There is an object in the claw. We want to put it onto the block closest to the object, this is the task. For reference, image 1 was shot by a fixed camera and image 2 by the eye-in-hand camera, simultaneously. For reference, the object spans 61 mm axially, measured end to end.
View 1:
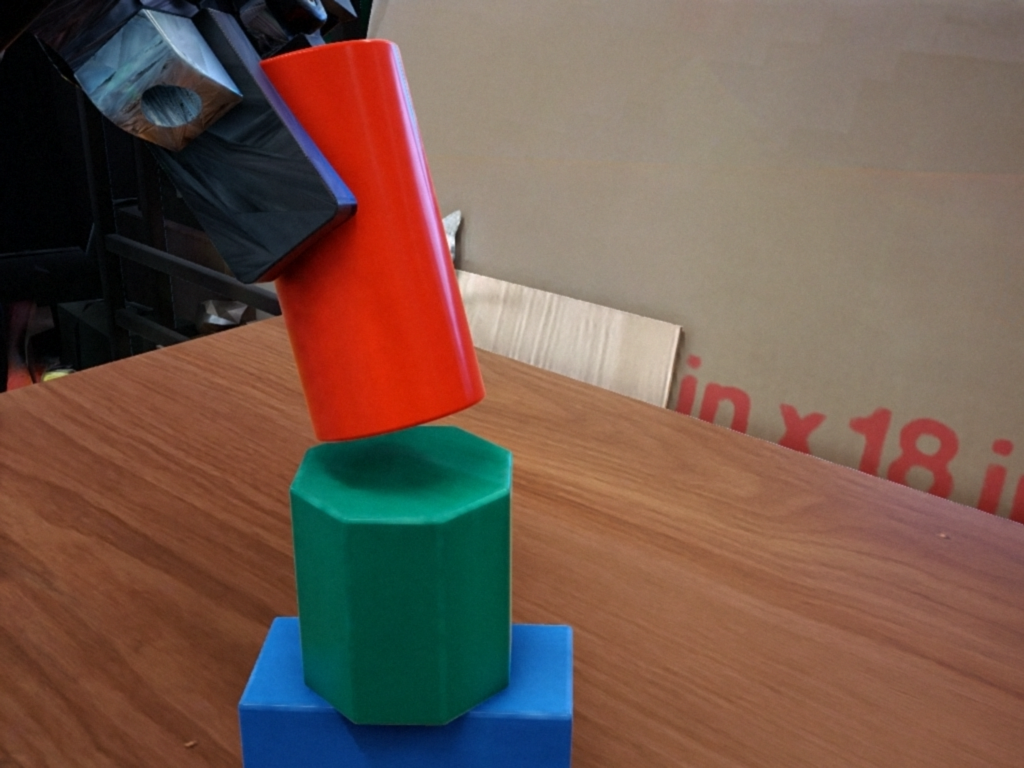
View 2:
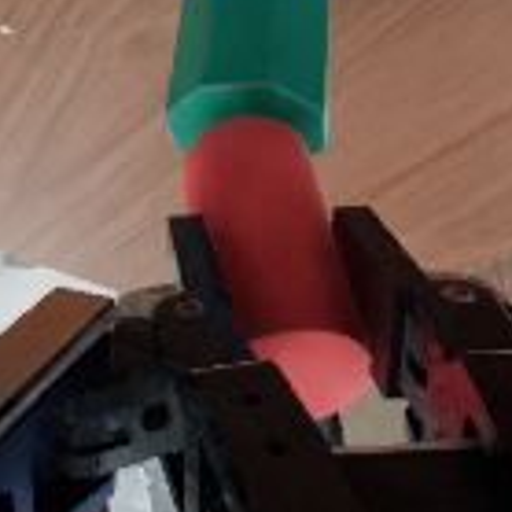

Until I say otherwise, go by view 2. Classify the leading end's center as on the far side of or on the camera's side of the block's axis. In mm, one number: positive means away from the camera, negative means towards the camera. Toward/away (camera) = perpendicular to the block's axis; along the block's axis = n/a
-0.1
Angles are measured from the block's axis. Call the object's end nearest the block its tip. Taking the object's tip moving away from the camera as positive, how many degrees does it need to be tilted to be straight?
-17°
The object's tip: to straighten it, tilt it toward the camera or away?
Toward, by 17°.
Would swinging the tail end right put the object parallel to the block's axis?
No
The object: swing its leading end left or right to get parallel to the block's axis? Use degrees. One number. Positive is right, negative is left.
+11
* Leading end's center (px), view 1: [402, 418]
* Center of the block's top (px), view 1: [403, 467]
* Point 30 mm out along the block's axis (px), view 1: [397, 301]
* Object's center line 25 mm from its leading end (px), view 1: [364, 276]
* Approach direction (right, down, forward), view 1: [0.00, 0.93, 0.37]
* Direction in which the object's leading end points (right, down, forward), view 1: [0.24, 0.96, 0.12]
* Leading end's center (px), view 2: [244, 164]
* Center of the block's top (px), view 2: [245, 133]
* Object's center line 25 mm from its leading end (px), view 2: [261, 240]
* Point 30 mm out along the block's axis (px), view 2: [236, 243]
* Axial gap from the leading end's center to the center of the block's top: 9.1 mm
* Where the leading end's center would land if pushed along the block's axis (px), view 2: [246, 133]
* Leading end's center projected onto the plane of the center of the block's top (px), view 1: [403, 466]
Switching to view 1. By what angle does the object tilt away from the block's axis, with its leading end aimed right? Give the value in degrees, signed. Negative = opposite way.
+12
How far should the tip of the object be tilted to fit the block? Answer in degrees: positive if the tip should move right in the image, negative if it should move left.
-12°
